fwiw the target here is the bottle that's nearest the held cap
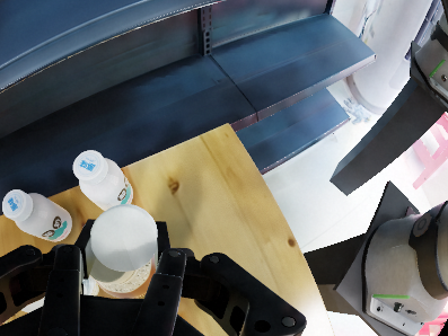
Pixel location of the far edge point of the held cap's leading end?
(96,225)
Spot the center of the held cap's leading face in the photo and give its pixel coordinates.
(126,235)
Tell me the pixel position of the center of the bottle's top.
(106,259)
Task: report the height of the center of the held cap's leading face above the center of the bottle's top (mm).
10.1 mm
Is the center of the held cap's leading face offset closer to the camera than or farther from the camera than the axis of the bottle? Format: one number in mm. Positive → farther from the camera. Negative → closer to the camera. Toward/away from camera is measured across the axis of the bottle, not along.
-8.6
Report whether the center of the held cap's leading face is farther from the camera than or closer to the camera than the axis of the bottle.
closer
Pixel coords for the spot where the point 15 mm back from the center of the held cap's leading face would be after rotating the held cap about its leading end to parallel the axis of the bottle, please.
(119,231)
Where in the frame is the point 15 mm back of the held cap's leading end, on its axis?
(123,240)
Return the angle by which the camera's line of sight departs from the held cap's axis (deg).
12 degrees
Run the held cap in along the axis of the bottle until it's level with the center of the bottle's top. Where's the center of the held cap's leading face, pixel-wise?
(129,237)
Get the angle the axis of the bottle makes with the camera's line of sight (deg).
18 degrees
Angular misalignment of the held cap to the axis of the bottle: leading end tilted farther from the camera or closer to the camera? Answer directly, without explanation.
farther
